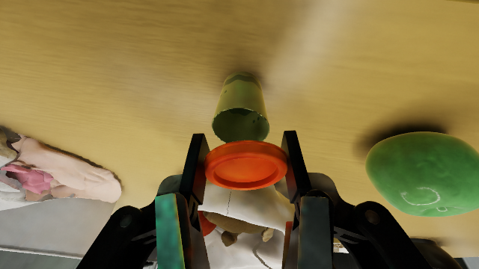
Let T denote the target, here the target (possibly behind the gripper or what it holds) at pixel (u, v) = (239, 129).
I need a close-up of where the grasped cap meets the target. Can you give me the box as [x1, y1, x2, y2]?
[210, 50, 350, 190]
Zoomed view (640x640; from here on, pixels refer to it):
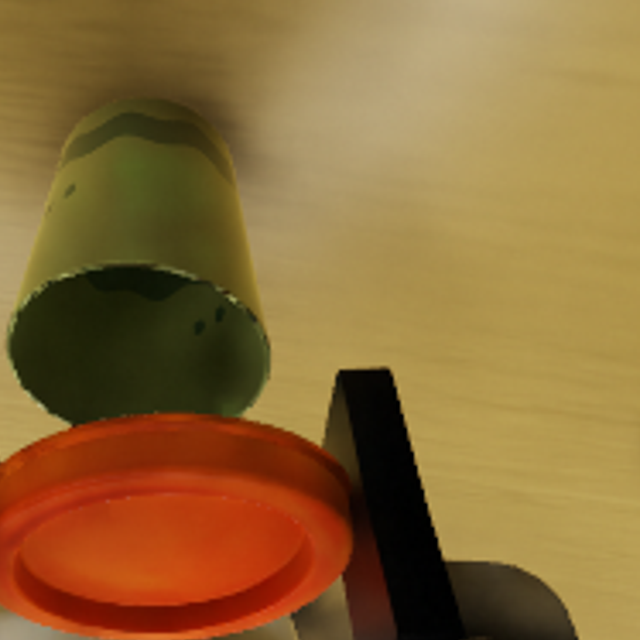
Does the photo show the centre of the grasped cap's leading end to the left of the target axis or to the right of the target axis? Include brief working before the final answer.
Leading end at [161, 521], target at [135, 365]
Gap along the axis ≈ 30.8 mm
Pushed straight on, it lands at [180, 355]
Its miss has a component of 43.4 px to the right
Scale that way ≈ 6.05 px/mm
Offset = 43.4 / 6.05 = 7.2 mm
So: Right
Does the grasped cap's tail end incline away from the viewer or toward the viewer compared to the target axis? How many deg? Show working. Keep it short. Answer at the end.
If it were straight, the grasped cap would be seen about 61° from end-on
It's seen about 60° from end-on
Its tail end leans 61 - 60 = 1° toward the viewer, so its leading end points away from the viewer
So: Toward, 1°
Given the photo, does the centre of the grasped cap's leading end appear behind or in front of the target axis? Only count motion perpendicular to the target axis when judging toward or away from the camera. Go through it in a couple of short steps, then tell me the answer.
Leading end at [161, 521], target at [135, 365]
Gap along the axis ≈ 30.8 mm
Pushed straight on, it lands at [180, 355]
Its miss has a component of 16.3 px toward the viewer
Scale that way ≈ 3.96 px/mm
Offset = 16.3 / 3.96 = 4.1 mm
So: In front
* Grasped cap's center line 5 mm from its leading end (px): [163, 554]
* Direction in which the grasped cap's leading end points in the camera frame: [-0.02, -0.77, 0.64]
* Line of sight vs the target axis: 50°
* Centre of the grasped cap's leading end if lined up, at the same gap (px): [109, 528]
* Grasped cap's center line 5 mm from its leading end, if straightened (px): [158, 554]
